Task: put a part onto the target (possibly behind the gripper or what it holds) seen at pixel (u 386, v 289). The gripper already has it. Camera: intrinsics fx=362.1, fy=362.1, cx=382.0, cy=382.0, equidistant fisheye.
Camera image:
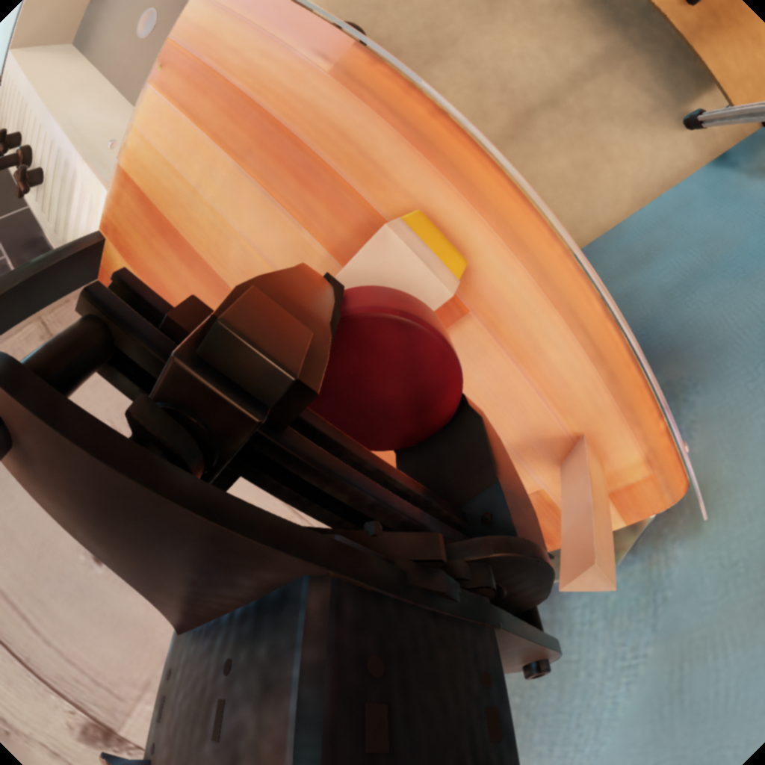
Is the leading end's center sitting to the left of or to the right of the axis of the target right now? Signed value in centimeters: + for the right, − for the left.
0.4
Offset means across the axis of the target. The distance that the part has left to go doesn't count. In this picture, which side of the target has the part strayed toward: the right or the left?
It has strayed toward the right.
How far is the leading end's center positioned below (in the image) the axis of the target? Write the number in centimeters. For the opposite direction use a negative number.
1.0
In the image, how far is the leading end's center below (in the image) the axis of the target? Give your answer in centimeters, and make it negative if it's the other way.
1.0
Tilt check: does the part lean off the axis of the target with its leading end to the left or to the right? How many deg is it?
left, 17 degrees
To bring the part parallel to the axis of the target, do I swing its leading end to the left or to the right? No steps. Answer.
right
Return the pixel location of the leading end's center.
(373, 356)
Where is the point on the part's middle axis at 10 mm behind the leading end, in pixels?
(370, 378)
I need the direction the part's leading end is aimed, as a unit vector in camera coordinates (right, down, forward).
[0.05, -0.58, 0.81]
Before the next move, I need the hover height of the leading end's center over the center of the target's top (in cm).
2.3 cm
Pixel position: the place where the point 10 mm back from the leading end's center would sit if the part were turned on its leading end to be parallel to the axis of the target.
(359, 376)
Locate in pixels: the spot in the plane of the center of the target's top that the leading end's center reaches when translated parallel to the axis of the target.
(399, 322)
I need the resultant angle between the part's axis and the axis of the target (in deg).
17 degrees
